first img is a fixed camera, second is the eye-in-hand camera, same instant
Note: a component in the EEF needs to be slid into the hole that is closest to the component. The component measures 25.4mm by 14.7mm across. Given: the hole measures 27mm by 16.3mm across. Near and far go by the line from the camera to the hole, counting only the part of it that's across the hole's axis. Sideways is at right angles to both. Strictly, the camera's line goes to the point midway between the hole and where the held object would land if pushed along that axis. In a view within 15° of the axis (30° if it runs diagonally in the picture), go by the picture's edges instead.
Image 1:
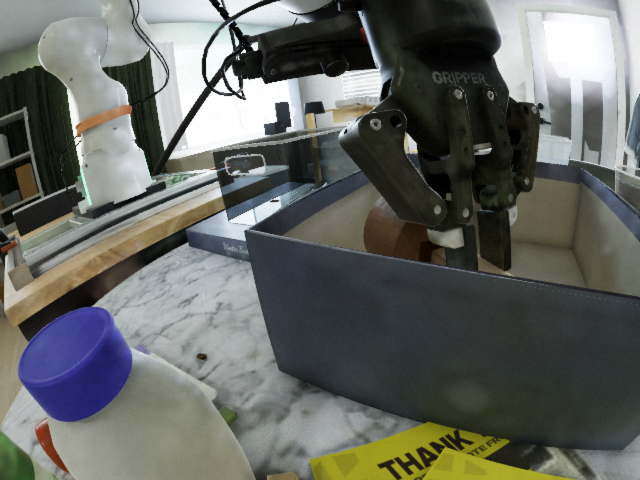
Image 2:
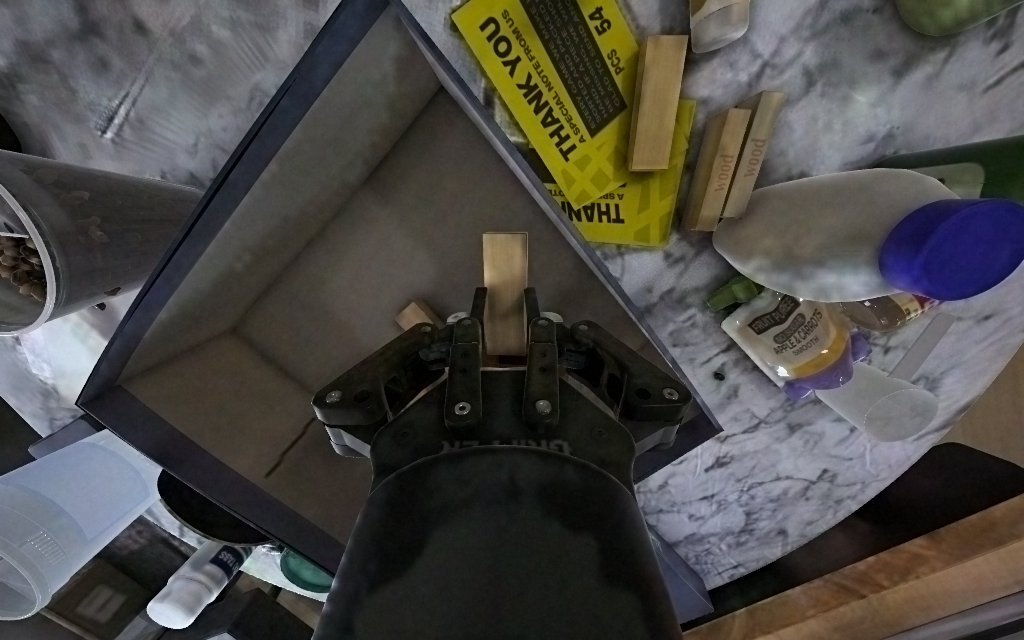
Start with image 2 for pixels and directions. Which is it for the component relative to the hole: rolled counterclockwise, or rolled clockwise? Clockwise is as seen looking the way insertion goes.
counterclockwise

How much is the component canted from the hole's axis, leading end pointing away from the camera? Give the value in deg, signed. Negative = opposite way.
-1

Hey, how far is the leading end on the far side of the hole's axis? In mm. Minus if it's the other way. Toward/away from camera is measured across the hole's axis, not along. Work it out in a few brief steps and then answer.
Image 2: leading end at (507, 350), hole at (516, 358)
Image 1: leading end at (445, 255), hole at (435, 250)
Let g be the gap along the axis, d the offset away from image 2's camera, and s the offset to the right in image 2
s ≈ -6.2 mm
In image 2 it looks 5.2 mm out along the axis: 0.89 g + 0.46 d + 0.01 s = 5.2
In image 1 it looks -0.5 mm across the axis (down is positive): 0.74 d + 0.67 s = -0.5
Solving: g = 3.4 mm, d = 4.9 mm
Final answer: 4.9

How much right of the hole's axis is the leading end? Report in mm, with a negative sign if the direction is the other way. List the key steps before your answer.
Leading end at (507, 350), hole at (516, 358)
Gap along the axis ≈ 3.4 mm
Pushed straight in, it lands at (507, 355)
Its miss has a component of 9.3 px left
Scale that way ≈ 1.5 px/mm
Offset = 9.3 / 1.5 = 6.2 mm
Final answer: -6.2
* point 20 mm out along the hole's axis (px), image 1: (453, 262)
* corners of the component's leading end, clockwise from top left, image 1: (431, 250), (459, 242), (457, 260), (429, 269)
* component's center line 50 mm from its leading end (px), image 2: (506, 277)
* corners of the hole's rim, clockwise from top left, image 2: (498, 352), (537, 354), (536, 366), (494, 363)
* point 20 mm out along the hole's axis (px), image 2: (516, 330)
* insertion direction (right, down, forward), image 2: [0.00, 0.94, 0.34]
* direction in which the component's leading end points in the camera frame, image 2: [0.01, 0.94, 0.33]
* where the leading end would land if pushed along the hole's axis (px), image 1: (442, 253)

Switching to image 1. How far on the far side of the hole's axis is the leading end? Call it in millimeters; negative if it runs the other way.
7.9
